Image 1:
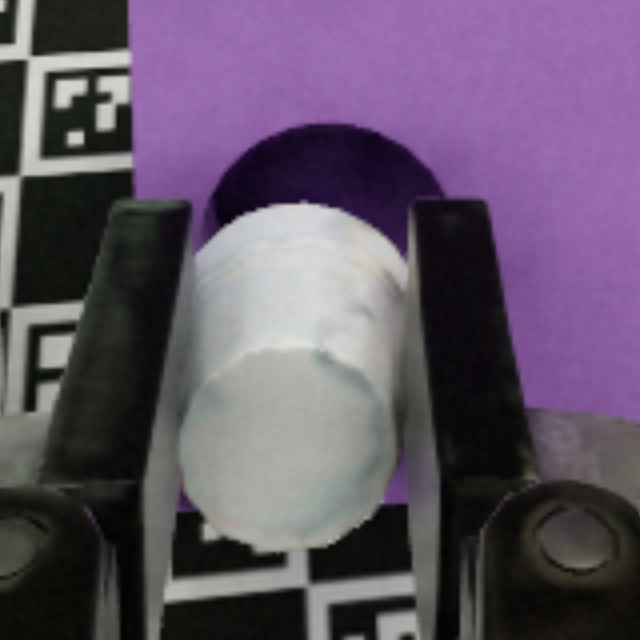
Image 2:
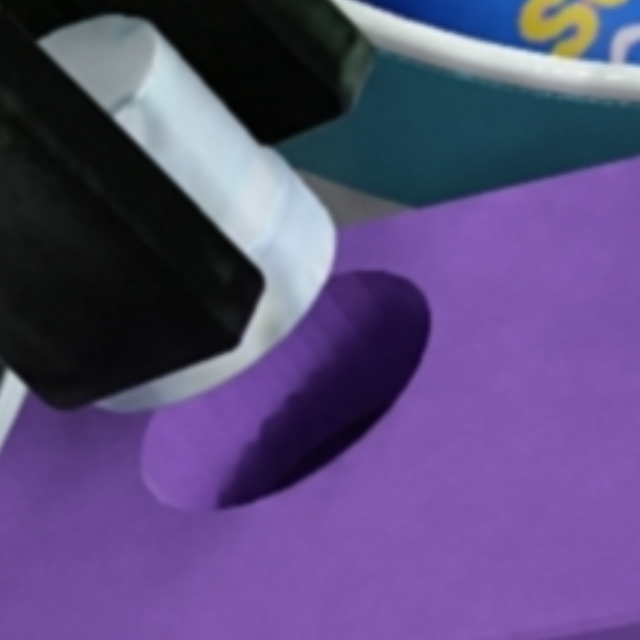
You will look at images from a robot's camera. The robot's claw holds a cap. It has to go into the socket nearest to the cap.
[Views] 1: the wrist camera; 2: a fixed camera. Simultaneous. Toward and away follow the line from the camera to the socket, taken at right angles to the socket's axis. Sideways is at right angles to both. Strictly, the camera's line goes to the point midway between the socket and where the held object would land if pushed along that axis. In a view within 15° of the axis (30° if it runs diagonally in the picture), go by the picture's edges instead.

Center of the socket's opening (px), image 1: (327, 247)
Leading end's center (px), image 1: (297, 320)
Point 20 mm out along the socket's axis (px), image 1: (323, 343)
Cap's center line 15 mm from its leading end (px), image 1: (292, 395)
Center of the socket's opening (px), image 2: (284, 388)
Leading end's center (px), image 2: (204, 305)
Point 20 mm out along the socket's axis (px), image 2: (154, 213)
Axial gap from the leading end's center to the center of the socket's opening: 0.79 cm
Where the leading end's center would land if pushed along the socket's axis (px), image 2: (254, 372)
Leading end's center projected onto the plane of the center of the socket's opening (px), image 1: (300, 284)
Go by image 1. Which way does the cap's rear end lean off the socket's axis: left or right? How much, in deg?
0.5 degrees right
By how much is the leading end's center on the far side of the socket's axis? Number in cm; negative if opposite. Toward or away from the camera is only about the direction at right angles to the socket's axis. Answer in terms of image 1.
+0.43
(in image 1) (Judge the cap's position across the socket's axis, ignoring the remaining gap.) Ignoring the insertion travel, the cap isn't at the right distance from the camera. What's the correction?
Bring it closer to the camera.
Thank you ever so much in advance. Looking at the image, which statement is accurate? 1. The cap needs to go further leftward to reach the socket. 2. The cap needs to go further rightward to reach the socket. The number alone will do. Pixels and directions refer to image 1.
2
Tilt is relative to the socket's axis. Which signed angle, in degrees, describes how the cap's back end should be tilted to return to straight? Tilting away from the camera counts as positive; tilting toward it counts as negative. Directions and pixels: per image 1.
+2.5°
